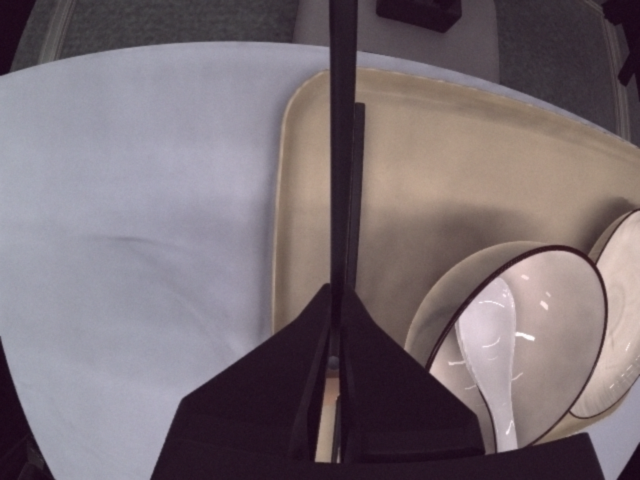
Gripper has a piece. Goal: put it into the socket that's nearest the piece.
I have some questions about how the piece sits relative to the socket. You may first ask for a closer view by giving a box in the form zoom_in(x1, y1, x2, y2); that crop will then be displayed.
zoom_in(280, 300, 380, 400)
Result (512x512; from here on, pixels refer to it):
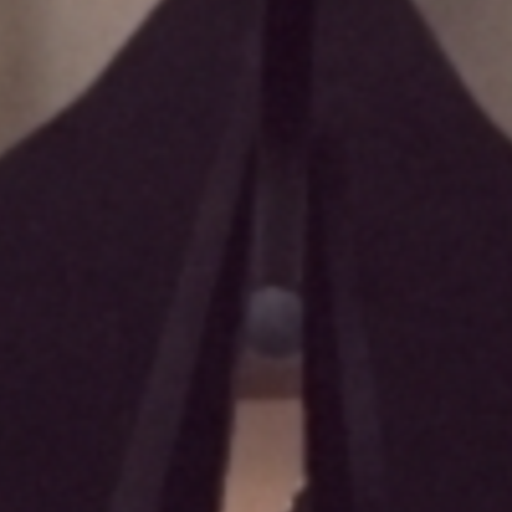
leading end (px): (279, 271)
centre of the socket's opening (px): (275, 323)
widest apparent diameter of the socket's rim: 79 px
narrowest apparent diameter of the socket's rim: 69 px
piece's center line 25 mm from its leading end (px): (287, 105)
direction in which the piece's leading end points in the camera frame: [0.02, 0.75, 0.66]
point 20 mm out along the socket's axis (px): (312, 204)
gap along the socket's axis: 4 mm
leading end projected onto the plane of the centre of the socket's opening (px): (273, 292)
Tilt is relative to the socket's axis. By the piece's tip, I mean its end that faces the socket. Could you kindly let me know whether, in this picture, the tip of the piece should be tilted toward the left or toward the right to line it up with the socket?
The tip should be tilted toward the left.
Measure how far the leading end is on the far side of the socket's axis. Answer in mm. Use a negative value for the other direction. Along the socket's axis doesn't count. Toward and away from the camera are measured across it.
+3
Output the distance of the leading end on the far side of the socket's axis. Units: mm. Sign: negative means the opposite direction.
+3
